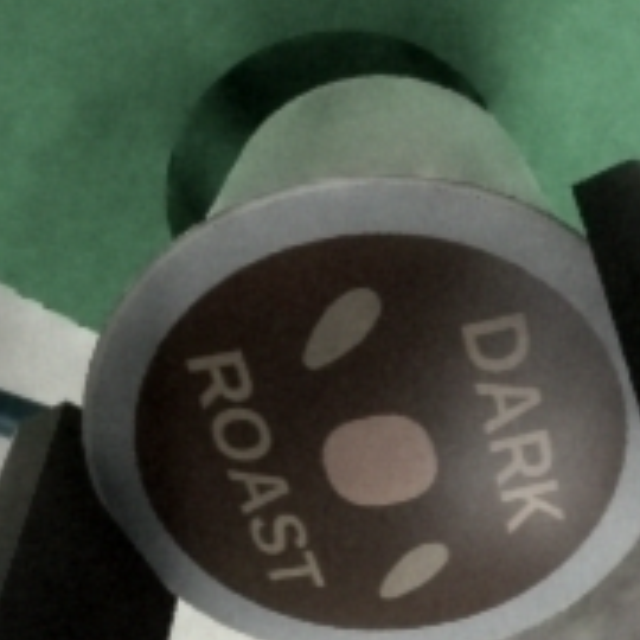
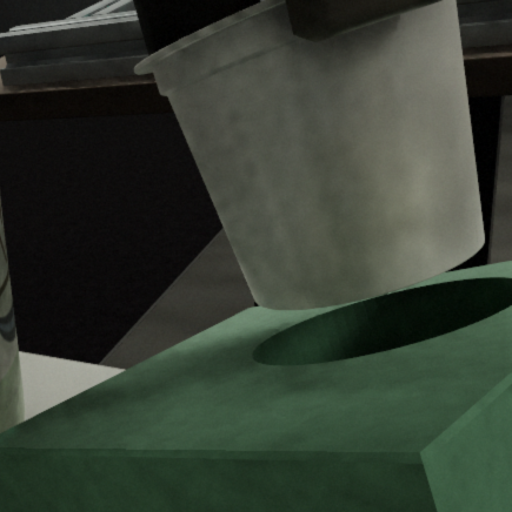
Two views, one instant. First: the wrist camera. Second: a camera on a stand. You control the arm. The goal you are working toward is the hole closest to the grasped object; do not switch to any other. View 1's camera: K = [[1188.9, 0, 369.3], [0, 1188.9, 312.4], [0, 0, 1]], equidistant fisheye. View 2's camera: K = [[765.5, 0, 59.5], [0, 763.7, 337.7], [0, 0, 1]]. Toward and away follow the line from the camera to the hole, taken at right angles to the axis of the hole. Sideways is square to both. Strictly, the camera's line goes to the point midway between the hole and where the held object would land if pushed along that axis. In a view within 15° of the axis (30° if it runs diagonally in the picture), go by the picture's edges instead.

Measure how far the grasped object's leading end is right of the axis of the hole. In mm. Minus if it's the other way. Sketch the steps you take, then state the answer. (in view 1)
Leading end at [380, 224], hole at [338, 197]
Gap along the axis ≈ 8.3 mm
Pushed straight in, it lands at [373, 195]
Its miss has a component of 34.7 px right
Scale that way ≈ 8.14 px/mm
Offset = 34.7 / 8.14 = 4.3 mm
Answer: 4.3
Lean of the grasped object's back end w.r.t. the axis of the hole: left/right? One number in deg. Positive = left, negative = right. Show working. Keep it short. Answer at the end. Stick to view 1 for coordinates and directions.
Leading end at [380, 224]
30 mm back along its center line: [379, 364]
If it were straight, that would be at [412, 360]
The difference has a component of 33.4 px left
At about 10.54 px/mm, that's 33.4 / 10.54 = 3.2 mm
Its back end leans asin(3.2 / 30) = 6° that way, so its leading end points right
Answer: 6
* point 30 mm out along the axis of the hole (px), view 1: [359, 320]
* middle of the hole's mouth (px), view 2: [380, 319]
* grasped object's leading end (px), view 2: [362, 269]
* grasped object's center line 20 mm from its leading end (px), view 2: [330, 154]
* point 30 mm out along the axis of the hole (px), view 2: [327, 143]
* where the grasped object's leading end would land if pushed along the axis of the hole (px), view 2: [376, 315]
